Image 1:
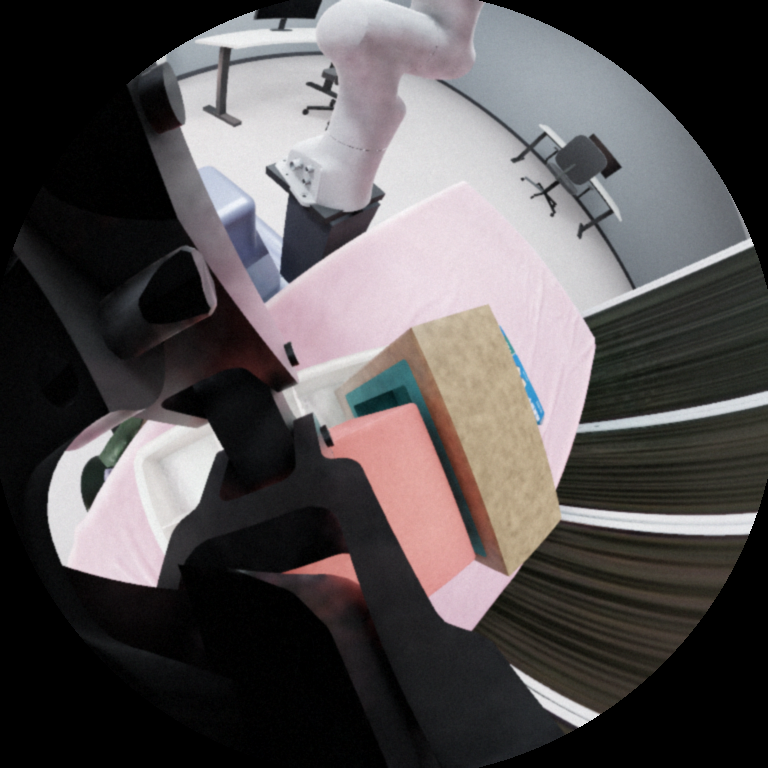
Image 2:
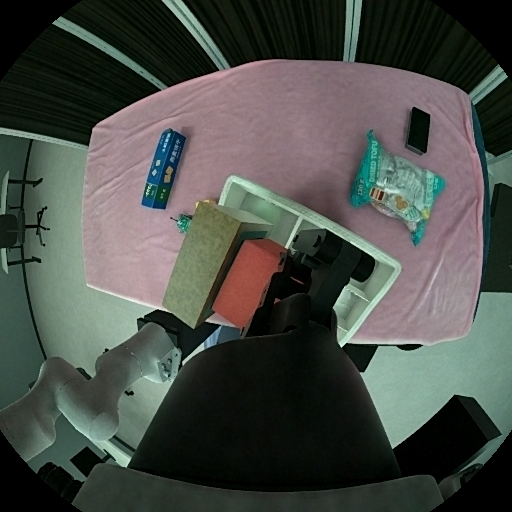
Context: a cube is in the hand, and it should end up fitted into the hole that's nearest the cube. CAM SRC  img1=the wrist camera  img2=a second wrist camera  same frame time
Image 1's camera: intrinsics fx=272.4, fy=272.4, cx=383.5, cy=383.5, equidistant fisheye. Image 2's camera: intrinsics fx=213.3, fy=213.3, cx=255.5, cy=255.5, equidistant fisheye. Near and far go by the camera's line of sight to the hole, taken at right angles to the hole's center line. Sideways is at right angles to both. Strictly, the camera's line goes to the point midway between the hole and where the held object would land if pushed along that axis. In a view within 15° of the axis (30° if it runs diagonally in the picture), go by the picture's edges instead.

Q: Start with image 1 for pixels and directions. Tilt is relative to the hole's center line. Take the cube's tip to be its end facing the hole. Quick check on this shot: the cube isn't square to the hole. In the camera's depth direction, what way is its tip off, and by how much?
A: Away from the camera, 4°
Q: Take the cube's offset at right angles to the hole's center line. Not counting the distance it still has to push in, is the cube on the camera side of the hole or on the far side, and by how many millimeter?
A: On the camera side, 8 mm.
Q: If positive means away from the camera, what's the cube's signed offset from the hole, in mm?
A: -8 mm
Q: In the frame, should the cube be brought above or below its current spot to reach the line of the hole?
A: Above
